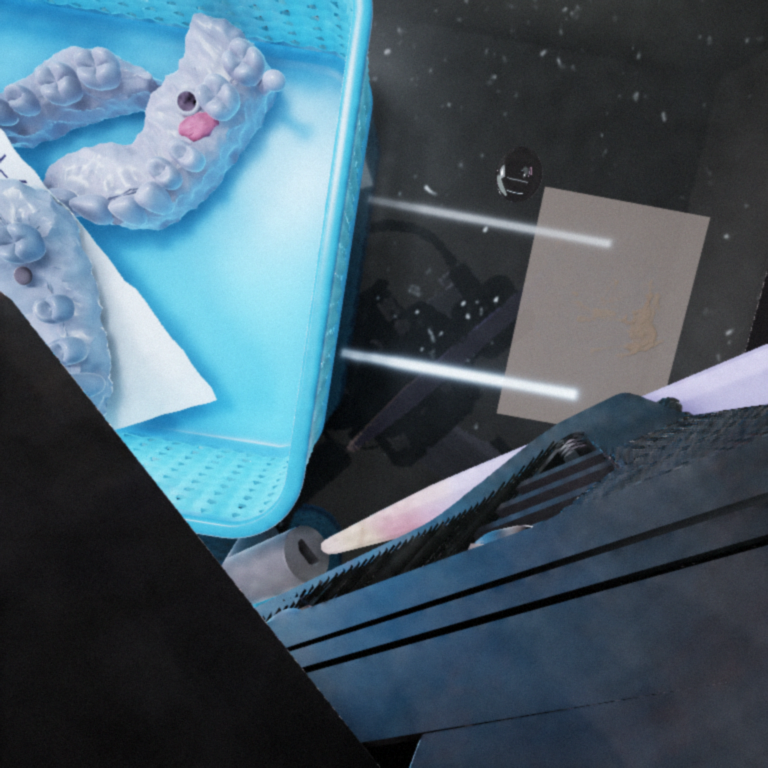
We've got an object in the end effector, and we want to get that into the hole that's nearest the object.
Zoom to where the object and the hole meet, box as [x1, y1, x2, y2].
[240, 470, 410, 640]
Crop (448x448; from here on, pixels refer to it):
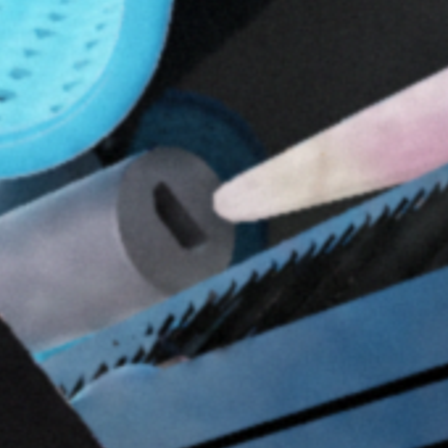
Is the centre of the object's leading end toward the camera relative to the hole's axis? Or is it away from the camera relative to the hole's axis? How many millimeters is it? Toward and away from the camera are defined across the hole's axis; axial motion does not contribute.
away, 2.9 mm
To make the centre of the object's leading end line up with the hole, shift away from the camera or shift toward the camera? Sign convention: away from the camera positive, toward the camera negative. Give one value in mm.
-2.9
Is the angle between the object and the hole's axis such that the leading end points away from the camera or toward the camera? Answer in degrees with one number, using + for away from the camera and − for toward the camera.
2
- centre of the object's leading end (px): [218, 210]
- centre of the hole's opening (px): [177, 220]
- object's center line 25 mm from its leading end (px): [399, 141]
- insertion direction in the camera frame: [-0.70, 0.42, 0.58]
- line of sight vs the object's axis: 40 degrees
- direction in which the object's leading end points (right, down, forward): [-0.68, 0.41, 0.61]
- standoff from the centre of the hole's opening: 2.7 mm
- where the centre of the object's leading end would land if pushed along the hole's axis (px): [201, 217]
